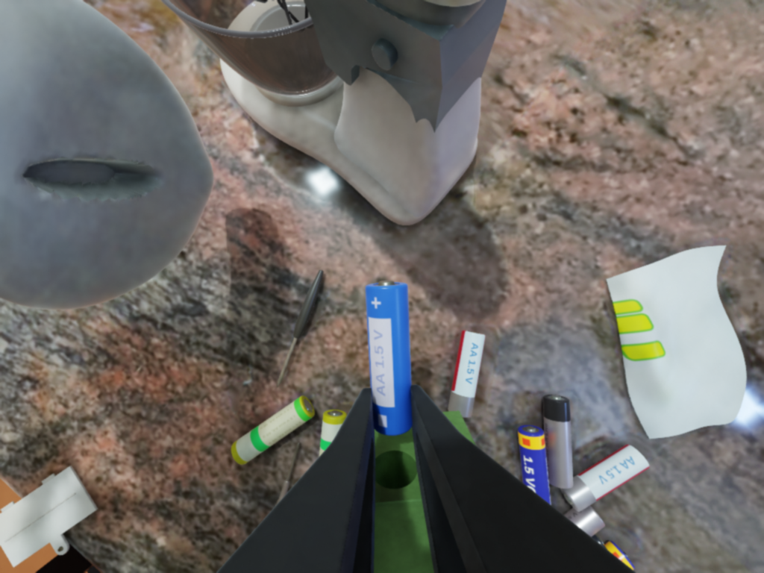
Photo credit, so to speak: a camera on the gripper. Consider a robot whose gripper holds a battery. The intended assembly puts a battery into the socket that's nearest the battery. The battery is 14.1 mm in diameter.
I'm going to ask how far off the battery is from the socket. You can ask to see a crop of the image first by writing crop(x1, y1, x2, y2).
crop(250, 270, 520, 540)
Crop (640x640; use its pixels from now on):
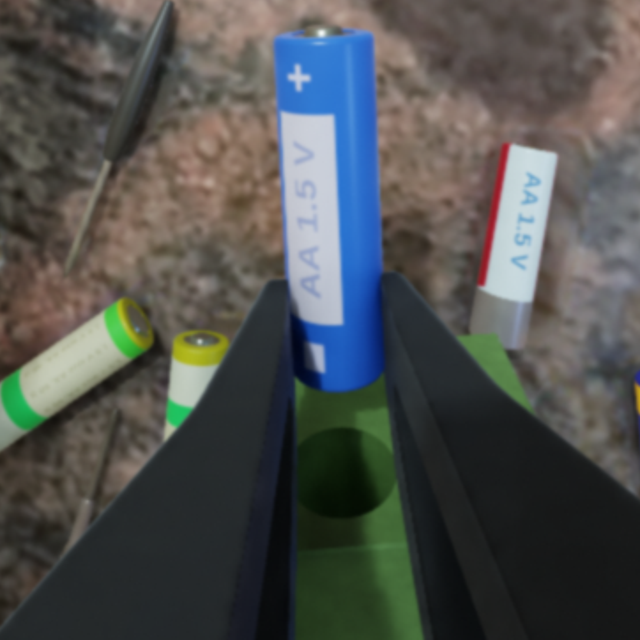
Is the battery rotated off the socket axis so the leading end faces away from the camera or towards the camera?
towards
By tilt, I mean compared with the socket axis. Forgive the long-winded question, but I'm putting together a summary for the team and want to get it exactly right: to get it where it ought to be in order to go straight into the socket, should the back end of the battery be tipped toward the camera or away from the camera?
Toward
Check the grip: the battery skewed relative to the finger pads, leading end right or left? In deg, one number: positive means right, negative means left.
-0.7
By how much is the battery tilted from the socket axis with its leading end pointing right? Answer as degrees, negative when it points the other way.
-0.4
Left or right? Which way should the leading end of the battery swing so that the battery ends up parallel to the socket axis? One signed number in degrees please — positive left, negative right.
-0.4
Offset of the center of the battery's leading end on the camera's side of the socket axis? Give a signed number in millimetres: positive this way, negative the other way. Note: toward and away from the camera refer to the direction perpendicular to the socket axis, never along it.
0.5
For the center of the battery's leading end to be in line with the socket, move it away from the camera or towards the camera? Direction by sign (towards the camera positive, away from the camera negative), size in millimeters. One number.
-0.5
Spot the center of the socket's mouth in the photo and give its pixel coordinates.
(341, 469)
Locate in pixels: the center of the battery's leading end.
(338, 367)
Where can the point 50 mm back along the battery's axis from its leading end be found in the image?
(323, 29)
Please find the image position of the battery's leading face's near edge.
(340, 397)
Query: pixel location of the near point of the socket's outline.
(344, 518)
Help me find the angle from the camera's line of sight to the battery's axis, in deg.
58.9 degrees
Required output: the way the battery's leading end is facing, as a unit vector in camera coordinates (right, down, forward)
[0.05, 0.99, 0.11]
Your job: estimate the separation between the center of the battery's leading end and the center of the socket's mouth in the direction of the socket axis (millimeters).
18.5 mm
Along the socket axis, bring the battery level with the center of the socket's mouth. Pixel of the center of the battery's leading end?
(343, 472)
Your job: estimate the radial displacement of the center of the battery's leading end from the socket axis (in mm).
0.6 mm
